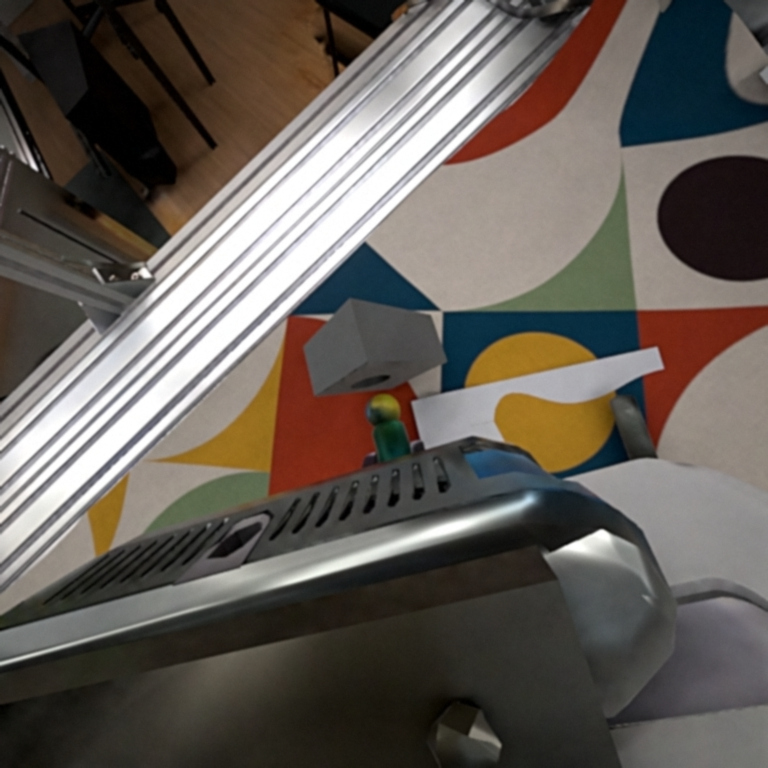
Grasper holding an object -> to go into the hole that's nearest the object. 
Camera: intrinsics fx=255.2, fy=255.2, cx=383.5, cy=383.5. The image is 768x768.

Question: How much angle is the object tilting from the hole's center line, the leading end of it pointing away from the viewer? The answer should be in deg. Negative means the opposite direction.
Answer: 7
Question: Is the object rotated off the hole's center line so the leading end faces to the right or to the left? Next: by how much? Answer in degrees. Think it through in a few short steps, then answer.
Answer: Leading end at [378, 395]
30 mm back along its center line: [389, 433]
If it were straight, that would be at [388, 434]
The difference has a component of 0.7 px to the right
At about 1.37 px/mm, that's 0.7 / 1.37 = 0.5 mm
Its tail end leans asin(0.5 / 30) = 1° that way, so its leading end points to the left
So: left, 1°
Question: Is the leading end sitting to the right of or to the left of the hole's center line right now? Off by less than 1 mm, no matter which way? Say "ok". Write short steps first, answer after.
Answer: Leading end at [378, 395], hole at [370, 382]
Gap along the axis ≈ 11.3 mm
Pushed straight in, it lands at [374, 381]
Its miss has a component of 3.6 px to the right
Scale that way ≈ 1.3 px/mm
Offset = 3.6 / 1.3 = 2.8 mm
So: right
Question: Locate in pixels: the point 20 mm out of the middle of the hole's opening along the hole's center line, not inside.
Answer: [377, 407]
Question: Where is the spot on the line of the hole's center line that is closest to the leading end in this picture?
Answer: [374, 396]
